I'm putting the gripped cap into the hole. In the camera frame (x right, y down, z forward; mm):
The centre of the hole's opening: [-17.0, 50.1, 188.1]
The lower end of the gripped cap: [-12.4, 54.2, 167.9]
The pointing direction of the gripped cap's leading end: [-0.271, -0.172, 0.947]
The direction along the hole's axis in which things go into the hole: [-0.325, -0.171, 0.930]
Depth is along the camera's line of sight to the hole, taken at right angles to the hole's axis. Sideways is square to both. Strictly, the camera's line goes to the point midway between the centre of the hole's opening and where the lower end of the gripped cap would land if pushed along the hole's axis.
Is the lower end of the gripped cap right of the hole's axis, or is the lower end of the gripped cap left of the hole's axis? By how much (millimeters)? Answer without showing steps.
2.2 mm left

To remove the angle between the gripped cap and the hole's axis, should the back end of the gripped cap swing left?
no

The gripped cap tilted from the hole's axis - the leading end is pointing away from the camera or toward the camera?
away
